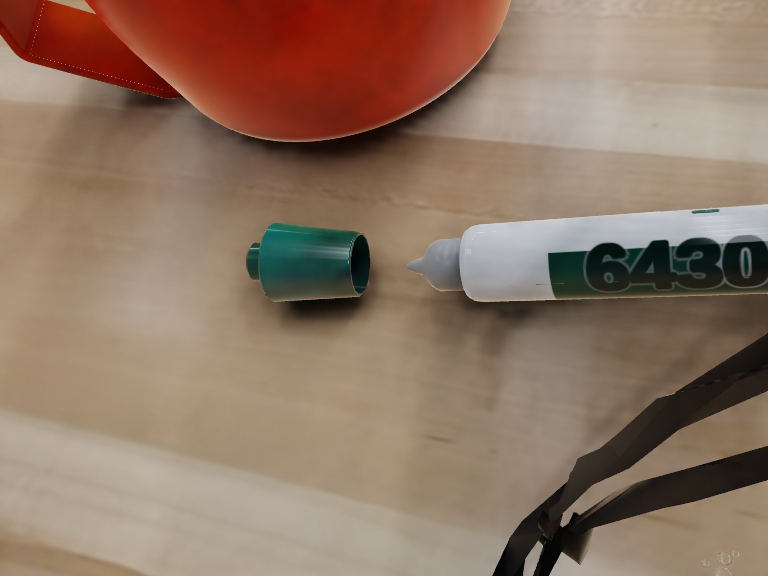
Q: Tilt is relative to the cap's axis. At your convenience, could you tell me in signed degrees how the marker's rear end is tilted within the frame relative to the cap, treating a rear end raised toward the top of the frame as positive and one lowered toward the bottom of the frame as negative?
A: +4°
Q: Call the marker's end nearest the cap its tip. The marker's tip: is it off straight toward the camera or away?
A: Away, by 5°.
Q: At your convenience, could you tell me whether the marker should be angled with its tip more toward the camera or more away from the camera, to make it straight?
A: Toward
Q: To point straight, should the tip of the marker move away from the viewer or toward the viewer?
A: toward
